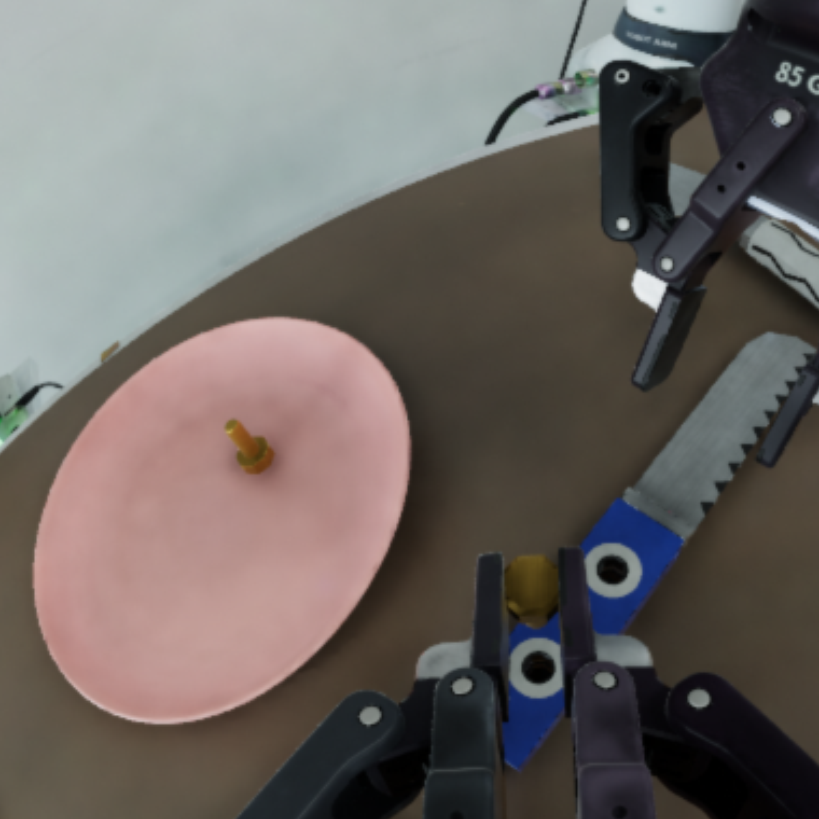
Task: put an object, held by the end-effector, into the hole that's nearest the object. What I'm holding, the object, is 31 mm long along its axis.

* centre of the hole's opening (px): (538,667)
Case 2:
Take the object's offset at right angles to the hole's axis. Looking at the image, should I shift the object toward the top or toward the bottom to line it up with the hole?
Shift it toward the bottom of the image.
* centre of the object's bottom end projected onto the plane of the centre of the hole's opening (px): (539,642)
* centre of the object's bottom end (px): (536,617)
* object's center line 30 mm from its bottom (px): (531,584)
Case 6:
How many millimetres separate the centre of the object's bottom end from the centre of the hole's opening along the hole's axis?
Can't tell exactly when looking along the axis: about 17 to 39 mm. A look from the side would help.
